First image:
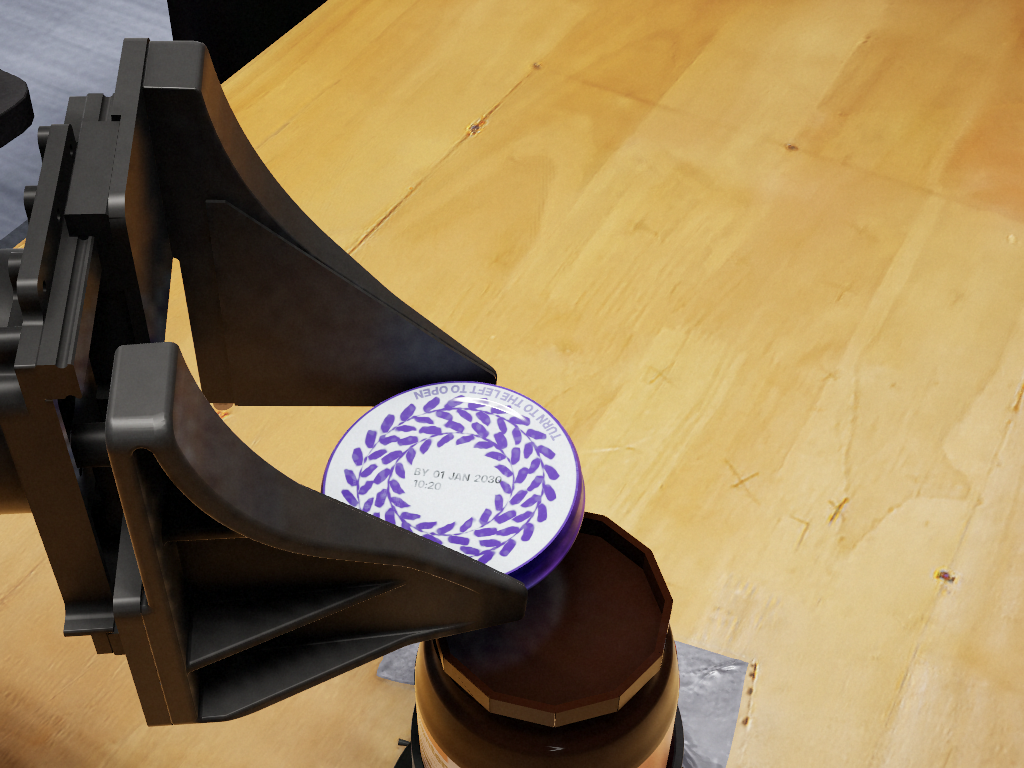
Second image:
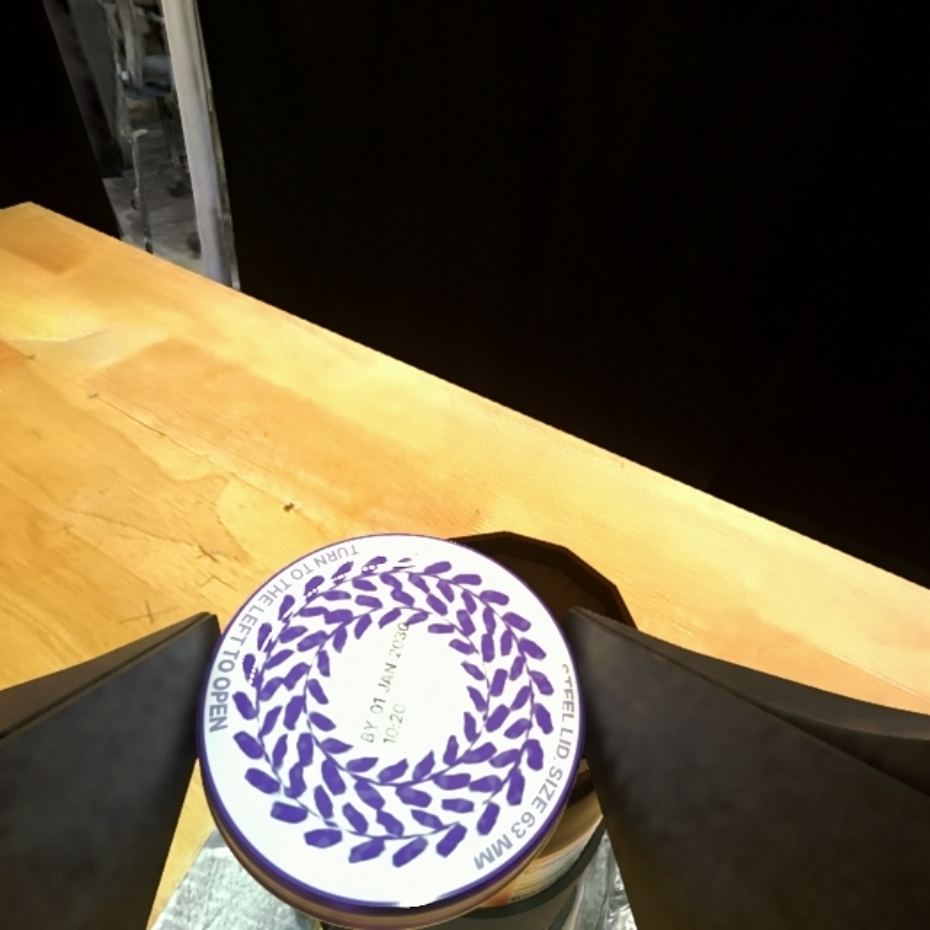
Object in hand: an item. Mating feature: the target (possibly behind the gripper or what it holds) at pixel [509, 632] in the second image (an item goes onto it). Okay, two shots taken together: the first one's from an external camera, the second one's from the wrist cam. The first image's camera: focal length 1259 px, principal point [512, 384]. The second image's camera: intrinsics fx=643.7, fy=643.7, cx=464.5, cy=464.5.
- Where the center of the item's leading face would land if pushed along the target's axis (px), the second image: [395, 734]
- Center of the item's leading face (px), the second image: [396, 706]
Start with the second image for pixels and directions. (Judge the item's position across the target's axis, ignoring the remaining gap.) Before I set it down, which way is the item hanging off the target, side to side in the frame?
Left
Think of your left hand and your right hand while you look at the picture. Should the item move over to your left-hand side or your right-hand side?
It should move over to the right-hand side.
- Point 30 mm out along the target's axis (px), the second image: [530, 545]
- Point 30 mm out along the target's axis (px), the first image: [554, 529]
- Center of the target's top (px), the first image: [551, 600]
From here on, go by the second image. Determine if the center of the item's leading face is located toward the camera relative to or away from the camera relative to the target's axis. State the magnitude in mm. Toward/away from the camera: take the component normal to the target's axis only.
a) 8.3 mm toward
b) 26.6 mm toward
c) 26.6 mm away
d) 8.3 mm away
b
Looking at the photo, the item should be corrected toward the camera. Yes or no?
No
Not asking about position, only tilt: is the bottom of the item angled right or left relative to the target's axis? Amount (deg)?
Left, 2 degrees
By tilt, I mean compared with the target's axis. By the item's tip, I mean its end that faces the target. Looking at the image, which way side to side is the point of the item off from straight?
Left
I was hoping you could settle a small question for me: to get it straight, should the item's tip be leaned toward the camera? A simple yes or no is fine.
Yes
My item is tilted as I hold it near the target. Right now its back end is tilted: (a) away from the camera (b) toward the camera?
b
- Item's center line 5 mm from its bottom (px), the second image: [397, 694]
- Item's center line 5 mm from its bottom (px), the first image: [451, 488]
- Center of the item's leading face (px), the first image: [453, 499]
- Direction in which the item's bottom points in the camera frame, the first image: [0.07, 0.65, 0.76]
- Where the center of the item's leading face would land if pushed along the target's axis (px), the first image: [455, 526]
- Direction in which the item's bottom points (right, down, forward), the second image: [-0.12, 0.68, 0.72]
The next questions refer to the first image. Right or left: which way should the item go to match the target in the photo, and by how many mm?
Right, 24.2 mm
